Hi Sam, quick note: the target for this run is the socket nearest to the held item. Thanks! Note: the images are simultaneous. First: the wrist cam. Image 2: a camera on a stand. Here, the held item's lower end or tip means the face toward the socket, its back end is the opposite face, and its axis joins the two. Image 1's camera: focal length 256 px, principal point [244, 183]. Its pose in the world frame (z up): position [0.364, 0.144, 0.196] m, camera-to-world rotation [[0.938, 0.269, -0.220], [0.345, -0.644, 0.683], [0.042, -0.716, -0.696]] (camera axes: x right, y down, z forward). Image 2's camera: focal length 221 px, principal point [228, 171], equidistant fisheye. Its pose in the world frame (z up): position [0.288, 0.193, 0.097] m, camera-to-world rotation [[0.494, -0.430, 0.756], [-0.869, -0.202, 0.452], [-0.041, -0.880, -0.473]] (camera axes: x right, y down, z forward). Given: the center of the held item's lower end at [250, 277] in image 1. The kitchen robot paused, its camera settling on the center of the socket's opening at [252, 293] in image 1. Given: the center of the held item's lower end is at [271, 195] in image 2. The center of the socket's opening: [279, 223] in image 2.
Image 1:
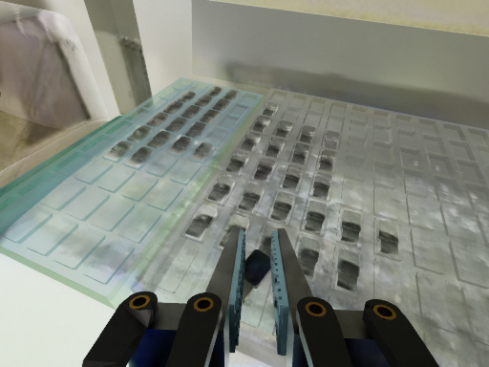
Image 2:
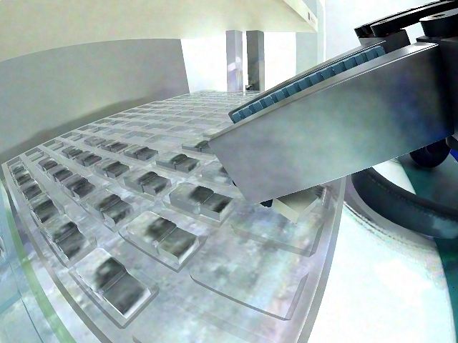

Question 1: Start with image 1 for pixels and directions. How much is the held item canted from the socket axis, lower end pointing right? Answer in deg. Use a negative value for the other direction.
4

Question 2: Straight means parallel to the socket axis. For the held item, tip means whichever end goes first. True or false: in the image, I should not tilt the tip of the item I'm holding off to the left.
False

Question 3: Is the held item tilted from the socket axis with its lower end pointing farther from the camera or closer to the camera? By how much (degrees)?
farther, 7°

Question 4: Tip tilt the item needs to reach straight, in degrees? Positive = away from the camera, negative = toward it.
-7°

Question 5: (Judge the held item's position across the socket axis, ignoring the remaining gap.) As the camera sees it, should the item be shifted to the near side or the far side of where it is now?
the near side

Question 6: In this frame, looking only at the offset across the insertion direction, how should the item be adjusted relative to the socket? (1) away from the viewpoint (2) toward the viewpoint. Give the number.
2

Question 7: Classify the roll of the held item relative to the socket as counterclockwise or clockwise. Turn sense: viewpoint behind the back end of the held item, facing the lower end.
clockwise

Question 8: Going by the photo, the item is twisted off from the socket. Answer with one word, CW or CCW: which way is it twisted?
CW
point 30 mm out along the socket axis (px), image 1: [255, 270]
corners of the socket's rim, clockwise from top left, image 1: [246, 264], [274, 274], [258, 329], [226, 315]
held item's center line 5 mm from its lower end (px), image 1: [250, 274]
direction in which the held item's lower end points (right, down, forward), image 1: [0.04, 0.64, 0.77]
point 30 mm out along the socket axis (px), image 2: [286, 153]
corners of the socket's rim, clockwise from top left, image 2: [250, 199], [325, 219], [315, 252], [228, 225]
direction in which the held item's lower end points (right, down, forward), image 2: [-0.05, 0.83, 0.56]
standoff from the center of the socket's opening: 14.1 mm
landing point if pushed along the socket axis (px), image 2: [269, 225]
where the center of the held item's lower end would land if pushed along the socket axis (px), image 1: [249, 287]
